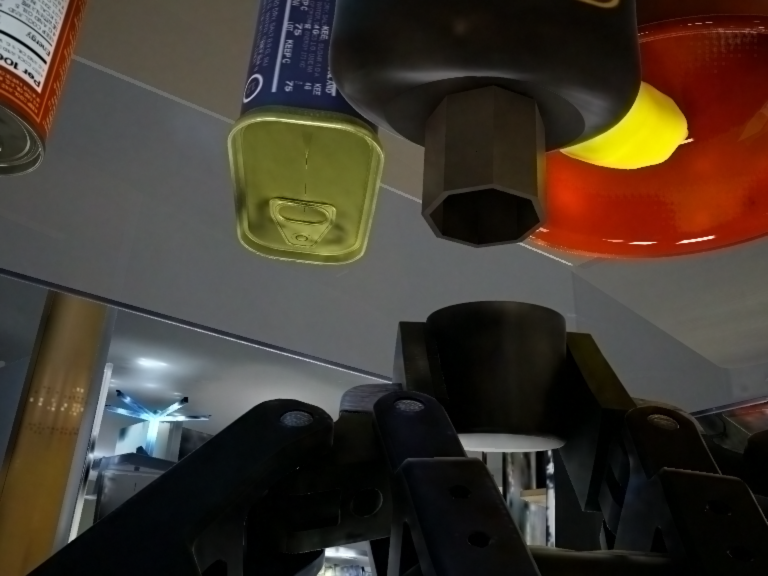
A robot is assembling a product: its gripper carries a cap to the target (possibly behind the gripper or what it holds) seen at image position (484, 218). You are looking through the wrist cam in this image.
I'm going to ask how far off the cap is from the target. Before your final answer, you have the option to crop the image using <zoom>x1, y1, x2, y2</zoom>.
<zoom>260, 50, 700, 490</zoom>
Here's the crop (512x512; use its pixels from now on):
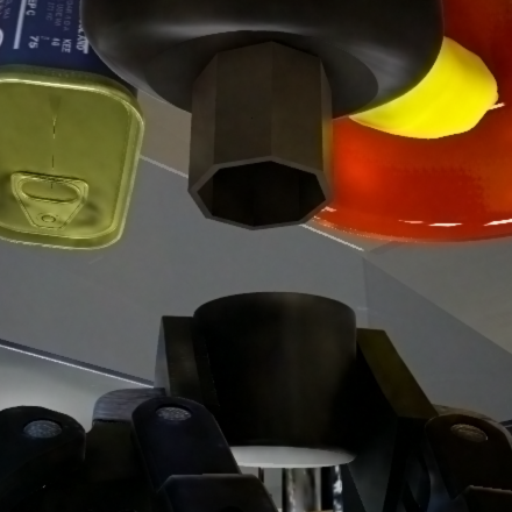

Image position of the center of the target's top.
[261, 196]

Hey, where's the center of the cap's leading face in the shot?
[273, 315]

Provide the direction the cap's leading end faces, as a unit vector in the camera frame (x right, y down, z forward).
[0.05, -0.95, 0.32]

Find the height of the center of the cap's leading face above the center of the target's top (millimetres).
13.4

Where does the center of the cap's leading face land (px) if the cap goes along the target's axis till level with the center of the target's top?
[273, 252]

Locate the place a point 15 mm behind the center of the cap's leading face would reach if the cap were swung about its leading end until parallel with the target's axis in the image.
[273, 392]

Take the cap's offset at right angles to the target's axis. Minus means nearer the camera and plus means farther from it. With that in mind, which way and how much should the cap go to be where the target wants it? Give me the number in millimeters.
-21.4 mm

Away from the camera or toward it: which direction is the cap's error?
Away from the camera.

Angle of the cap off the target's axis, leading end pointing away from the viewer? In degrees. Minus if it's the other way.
-6.1

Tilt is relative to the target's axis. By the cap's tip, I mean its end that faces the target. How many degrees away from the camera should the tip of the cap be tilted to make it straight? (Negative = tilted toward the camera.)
6.1°
